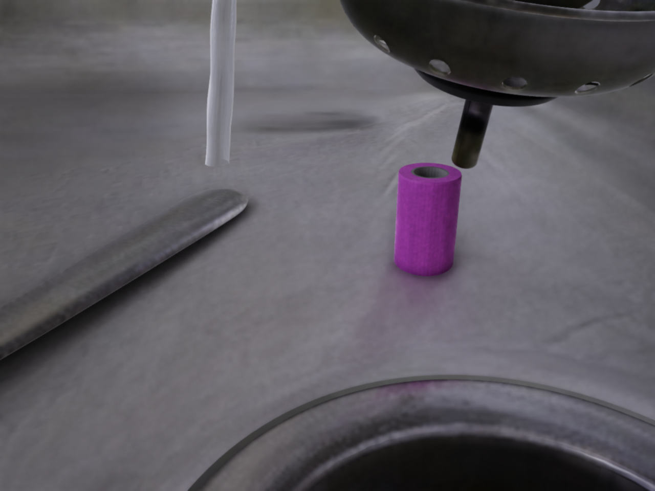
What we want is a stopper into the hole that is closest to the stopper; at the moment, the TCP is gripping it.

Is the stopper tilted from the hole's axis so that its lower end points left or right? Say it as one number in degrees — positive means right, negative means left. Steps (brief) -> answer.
Lower end at [463, 164]
30 mm back along its center line: [492, 52]
If it were straight, that would be at [475, 44]
The difference has a component of 16.9 px right
At about 4.35 px/mm, that's 16.9 / 4.35 = 3.9 mm
Its top leans asin(3.9 / 30) = 7° that way, so its lower end points left
Answer: -7
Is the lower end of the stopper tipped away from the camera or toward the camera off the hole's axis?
away
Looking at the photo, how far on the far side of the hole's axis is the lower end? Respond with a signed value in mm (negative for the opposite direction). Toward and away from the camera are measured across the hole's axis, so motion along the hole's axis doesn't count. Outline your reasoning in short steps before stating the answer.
Lower end at [463, 164], hole at [430, 172]
Gap along the axis ≈ 4.1 mm
Pushed straight in, it lands at [461, 178]
Its miss has a component of 4.6 px toward the camera
Scale that way ≈ 1.2 px/mm
Offset = 4.6 / 1.2 = 3.8 mm
Answer: -3.8
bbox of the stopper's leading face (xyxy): [450, 157, 476, 171]
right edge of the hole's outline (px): [446, 173]
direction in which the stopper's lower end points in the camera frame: [-0.09, 0.78, 0.62]
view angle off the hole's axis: 72 degrees
